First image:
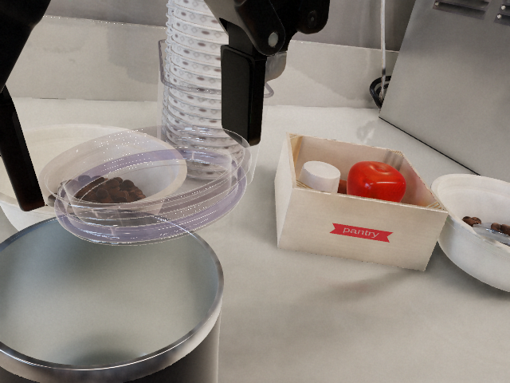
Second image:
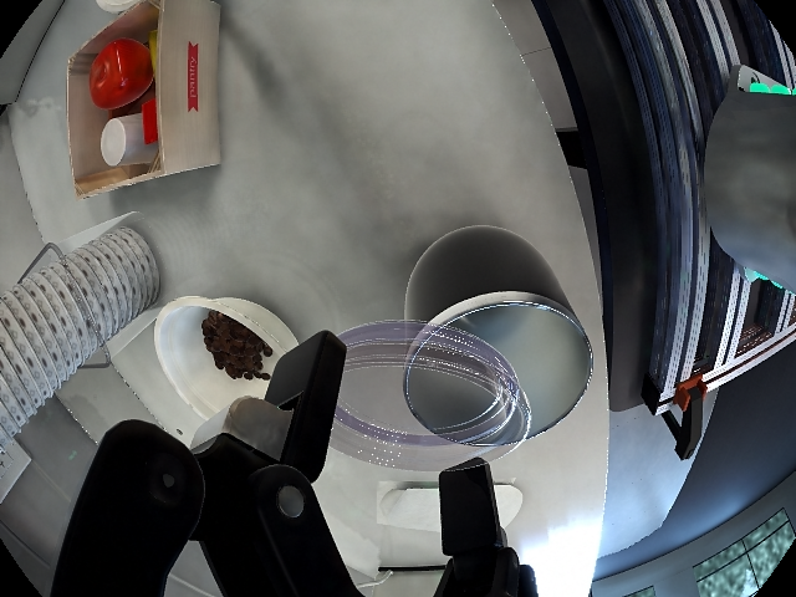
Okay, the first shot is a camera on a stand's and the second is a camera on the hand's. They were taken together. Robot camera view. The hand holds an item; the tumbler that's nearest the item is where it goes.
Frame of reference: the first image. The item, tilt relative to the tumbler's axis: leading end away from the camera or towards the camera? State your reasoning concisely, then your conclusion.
Leading end at (156, 197)
10 mm back along its center line: (151, 174)
If it were straight, that would be at (157, 174)
The difference has a component of 0.9 px away from the camera
At about 1.2 px/mm, that's 0.9 / 1.2 = 0.8 mm
Its rear end leans asin(0.8 / 10) = 5° that way, so its leading end points towards the camera
Answer: Towards
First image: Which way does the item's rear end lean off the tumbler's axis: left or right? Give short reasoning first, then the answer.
Leading end at (156, 197)
10 mm back along its center line: (151, 174)
If it were straight, that would be at (157, 174)
The difference has a component of 5.8 px left
At about 2.67 px/mm, that's 5.8 / 2.67 = 2.2 mm
Its rear end leans asin(2.2 / 10) = 13° that way, so its leading end points right
Answer: Left
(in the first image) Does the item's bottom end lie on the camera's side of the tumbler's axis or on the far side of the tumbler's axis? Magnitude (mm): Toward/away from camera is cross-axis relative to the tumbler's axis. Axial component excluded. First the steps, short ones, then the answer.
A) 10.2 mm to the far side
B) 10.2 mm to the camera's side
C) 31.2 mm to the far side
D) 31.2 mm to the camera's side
The first image: leading end at (156, 197), tumbler at (107, 270)
The second image: leading end at (413, 389), tumbler at (501, 388)
Let g be the gap along the axis, d the offset away from the first image's camera, and s the offset to the right in the first image
s ≈ 15.8 mm
In the first image it looks 27.7 mm out along the axis: 0.77 g + 0.64 d - 0.04 s = 27.7
In the second image it looks -29.8 mm across the axis (right is positive): -1.0 d + 0.09 s = -29.8
Solving: g = 10.8 mm, d = 31.2 mm
Answer: C
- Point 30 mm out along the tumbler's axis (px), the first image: (108, 193)
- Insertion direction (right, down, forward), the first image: [-0.17, 0.87, 0.47]
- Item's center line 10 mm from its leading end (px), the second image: (410, 413)
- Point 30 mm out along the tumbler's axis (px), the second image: (512, 449)
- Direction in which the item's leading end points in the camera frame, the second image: [0.13, -0.65, 0.75]
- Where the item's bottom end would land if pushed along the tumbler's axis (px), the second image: (415, 369)
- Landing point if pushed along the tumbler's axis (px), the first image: (154, 219)
